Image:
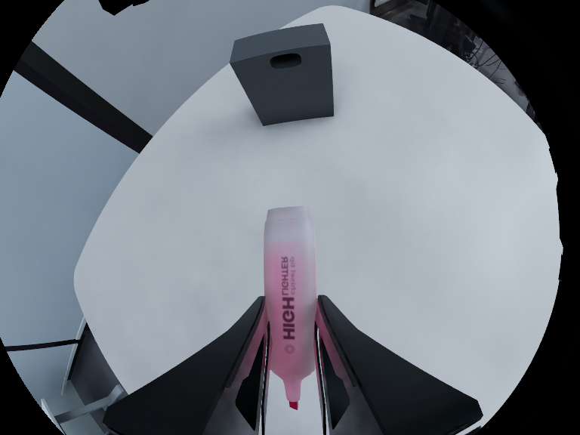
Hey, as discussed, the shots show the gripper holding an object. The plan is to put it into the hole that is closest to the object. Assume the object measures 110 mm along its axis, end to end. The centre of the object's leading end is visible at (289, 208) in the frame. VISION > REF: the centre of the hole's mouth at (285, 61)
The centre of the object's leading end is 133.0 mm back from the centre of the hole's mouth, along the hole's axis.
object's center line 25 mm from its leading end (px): (290, 261)
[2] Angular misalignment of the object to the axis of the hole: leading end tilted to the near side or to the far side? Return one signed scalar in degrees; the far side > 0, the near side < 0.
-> -2
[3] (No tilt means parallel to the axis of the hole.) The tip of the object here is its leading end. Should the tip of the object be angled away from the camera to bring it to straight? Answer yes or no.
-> yes
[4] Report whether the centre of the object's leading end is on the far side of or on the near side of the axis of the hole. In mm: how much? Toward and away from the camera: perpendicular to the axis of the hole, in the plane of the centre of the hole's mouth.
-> near side, 15.7 mm
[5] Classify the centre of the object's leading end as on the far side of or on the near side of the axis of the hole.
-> near side
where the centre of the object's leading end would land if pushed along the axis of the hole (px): (281, 46)
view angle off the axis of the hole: 36°
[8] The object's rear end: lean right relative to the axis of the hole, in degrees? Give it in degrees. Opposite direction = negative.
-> -2
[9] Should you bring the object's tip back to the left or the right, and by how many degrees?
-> The left, 2°
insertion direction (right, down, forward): [-0.05, -0.97, 0.22]
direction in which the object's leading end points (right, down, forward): [-0.02, -0.98, 0.17]
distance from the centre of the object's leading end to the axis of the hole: 16.0 mm
